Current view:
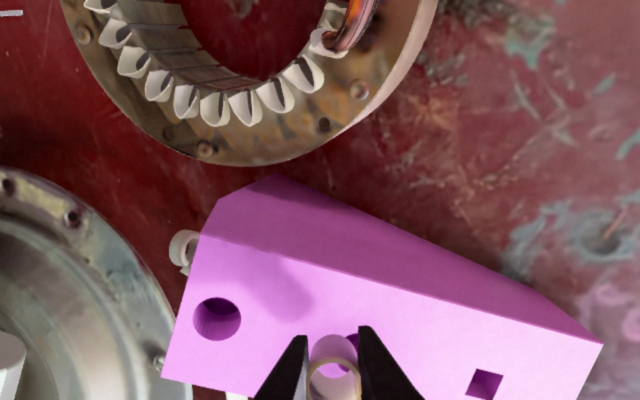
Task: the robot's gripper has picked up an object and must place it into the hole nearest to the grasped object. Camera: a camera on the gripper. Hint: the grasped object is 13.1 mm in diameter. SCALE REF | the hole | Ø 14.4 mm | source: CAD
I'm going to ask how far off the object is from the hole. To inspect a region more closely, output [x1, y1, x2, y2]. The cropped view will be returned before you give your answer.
[240, 200, 440, 400]
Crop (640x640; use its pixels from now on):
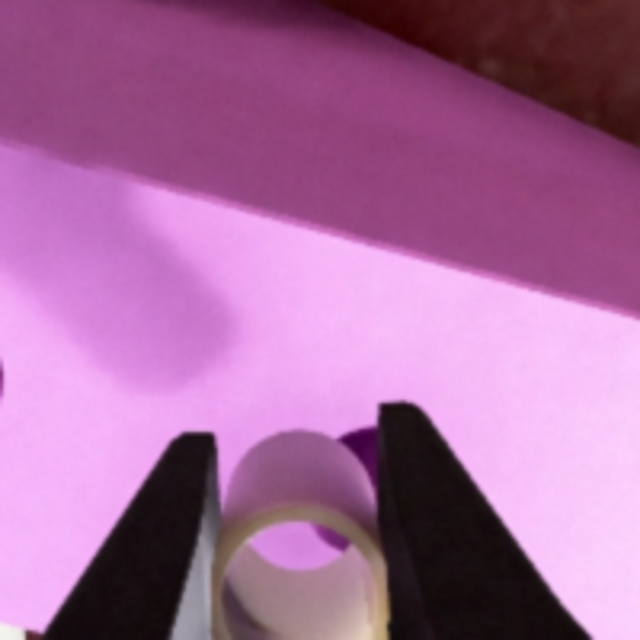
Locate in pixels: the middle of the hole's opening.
[375, 492]
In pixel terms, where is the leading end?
[299, 505]
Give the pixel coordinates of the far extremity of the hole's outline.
[390, 554]
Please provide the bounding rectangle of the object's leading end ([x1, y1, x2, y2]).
[225, 429, 374, 582]
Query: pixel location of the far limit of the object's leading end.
[317, 580]
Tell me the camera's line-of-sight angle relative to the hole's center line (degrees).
34°
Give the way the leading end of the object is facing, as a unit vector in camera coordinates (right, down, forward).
[0.03, 0.09, 1.00]
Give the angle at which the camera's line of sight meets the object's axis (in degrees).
14°
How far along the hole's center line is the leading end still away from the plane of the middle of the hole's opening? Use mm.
13 mm
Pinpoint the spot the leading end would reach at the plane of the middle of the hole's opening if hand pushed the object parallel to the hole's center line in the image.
[283, 426]
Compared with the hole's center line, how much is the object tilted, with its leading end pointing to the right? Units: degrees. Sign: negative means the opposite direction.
2
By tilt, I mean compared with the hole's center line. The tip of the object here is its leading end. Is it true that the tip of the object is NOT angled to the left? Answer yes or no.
yes
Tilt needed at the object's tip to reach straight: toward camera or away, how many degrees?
Toward, 20°
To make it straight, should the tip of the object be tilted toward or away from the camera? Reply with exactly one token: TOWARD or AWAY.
TOWARD
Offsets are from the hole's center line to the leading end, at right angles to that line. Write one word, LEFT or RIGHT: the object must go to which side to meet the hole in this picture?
RIGHT
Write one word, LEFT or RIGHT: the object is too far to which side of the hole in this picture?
LEFT
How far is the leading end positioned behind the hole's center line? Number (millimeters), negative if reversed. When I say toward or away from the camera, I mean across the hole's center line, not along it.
-10
